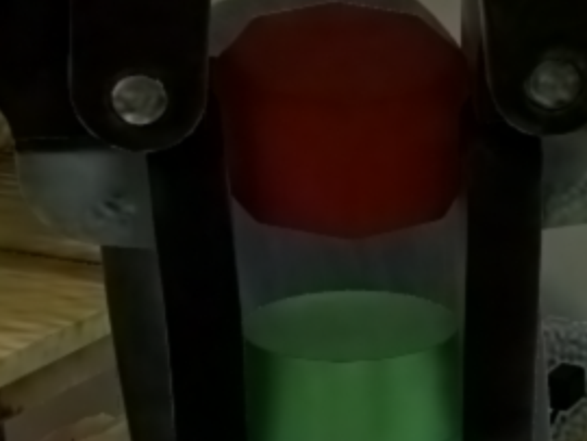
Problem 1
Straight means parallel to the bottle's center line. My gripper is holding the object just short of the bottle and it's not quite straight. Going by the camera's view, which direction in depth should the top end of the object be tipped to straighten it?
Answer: Away from the camera

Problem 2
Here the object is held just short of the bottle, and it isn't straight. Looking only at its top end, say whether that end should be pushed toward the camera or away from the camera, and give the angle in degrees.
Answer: Away from the camera, 13.5°

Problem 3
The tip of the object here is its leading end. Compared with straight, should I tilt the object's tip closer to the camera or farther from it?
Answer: Closer to the camera.
